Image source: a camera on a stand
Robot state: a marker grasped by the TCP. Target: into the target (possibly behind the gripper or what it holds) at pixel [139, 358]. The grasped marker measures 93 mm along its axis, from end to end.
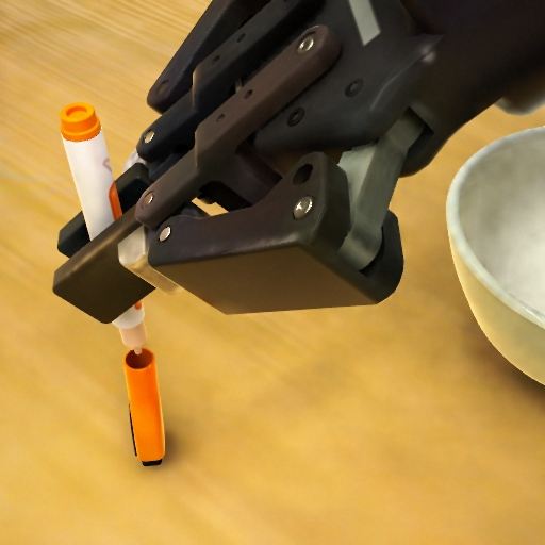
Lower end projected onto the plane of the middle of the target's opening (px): (139, 358)
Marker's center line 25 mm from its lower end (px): (125, 299)
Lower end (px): (138, 353)
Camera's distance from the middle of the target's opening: 29.6 cm
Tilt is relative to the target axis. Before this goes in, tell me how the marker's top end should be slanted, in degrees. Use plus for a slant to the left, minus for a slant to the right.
-3.9°
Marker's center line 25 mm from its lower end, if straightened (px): (131, 298)
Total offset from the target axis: 0 mm
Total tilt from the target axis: 3.9°
